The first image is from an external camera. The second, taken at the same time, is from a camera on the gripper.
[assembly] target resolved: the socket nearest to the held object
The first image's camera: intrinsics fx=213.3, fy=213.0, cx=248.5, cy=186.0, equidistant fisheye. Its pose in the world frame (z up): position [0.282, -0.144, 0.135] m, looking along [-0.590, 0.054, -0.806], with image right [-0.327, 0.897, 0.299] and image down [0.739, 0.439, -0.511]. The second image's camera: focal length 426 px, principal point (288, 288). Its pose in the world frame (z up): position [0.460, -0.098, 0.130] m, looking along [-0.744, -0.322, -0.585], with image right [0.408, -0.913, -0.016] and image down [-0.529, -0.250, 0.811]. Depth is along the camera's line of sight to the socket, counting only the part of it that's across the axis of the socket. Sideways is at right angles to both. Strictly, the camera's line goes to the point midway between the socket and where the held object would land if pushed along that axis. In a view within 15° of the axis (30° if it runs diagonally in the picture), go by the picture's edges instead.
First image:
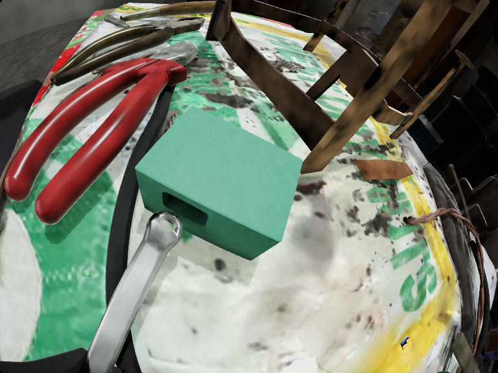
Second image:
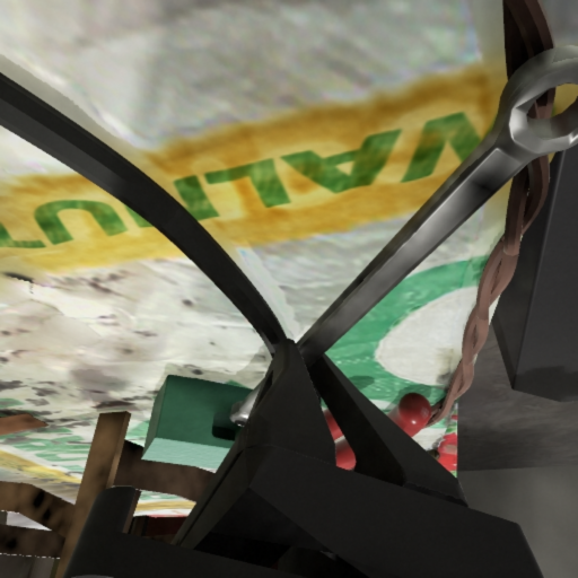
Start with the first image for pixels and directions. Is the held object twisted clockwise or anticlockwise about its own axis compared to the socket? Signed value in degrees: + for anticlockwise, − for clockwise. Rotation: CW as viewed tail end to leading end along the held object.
-10

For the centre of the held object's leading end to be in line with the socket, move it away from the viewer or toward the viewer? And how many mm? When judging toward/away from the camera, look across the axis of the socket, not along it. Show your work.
The first image: leading end at (173, 215), socket at (184, 209)
The second image: leading end at (239, 418), socket at (231, 426)
Let g be the gap along the axis, d the offset away from the first image's camera, and s the offset to the right in the first image
s ≈ -2.6 mm
In the first image it looks 4.0 mm out along the axis: 0.92 g + 0.38 d + 0.01 s = 4.0
In the second image it looks 5.6 mm out along the axis: 0.4 g + 0.8 d - 0.45 s = 5.6
Solving: g = 2.6 mm, d = 4.2 mm
Answer: Toward, 4.2 mm

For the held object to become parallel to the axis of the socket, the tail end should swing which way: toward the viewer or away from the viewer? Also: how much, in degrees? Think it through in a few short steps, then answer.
Leading end at (173, 215)
50 mm back along its center line: (112, 330)
If it were straight, that would be at (111, 330)
The difference has a component of 0.6 px away from the viewer
At about 0.67 px/mm, that's 0.6 / 0.67 = 0.9 mm
Its tail end leans asin(0.9 / 50) = 1° that way, so its leading end points toward the viewer
Answer: Toward, 1°

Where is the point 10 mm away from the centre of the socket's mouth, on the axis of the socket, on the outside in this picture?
(171, 231)

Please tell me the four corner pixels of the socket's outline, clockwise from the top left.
(161, 189), (209, 214), (204, 227), (163, 205)

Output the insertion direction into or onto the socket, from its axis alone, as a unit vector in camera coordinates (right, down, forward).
[0.33, -0.74, 0.59]

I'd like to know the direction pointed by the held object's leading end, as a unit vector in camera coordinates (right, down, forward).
[0.33, -0.75, 0.57]

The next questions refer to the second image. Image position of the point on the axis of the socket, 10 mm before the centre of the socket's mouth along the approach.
(237, 420)

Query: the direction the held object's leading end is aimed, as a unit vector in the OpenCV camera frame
[-0.41, 0.54, 0.73]

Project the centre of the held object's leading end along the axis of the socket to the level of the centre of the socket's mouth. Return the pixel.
(238, 420)

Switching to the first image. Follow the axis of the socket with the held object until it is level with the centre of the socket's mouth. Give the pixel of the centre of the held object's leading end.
(176, 209)

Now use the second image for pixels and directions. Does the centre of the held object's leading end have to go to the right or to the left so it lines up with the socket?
Left
